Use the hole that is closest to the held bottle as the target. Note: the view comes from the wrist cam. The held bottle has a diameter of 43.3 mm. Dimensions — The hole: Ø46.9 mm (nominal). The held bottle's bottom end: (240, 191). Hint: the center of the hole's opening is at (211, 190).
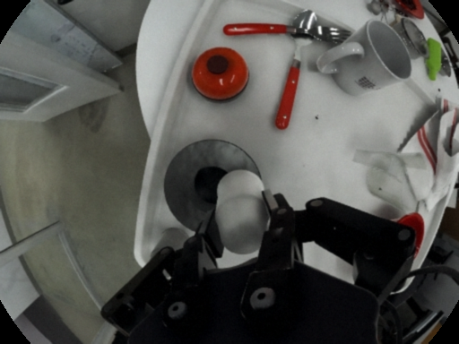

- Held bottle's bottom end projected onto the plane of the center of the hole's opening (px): (240, 190)

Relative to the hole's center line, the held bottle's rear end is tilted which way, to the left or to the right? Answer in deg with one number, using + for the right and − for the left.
-1
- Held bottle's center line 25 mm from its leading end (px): (241, 204)
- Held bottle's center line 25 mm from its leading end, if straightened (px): (242, 199)

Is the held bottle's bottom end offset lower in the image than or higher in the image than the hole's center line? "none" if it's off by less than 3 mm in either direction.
none
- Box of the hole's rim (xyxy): [187, 166, 236, 213]

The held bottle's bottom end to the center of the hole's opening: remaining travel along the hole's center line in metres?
Can't tell exactly at this size: about 0.0000 to 0.0130 m. A closer look would help.

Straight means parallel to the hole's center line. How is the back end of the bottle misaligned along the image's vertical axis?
Tilted down

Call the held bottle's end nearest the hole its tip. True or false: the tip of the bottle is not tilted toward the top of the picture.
False
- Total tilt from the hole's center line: 11 degrees
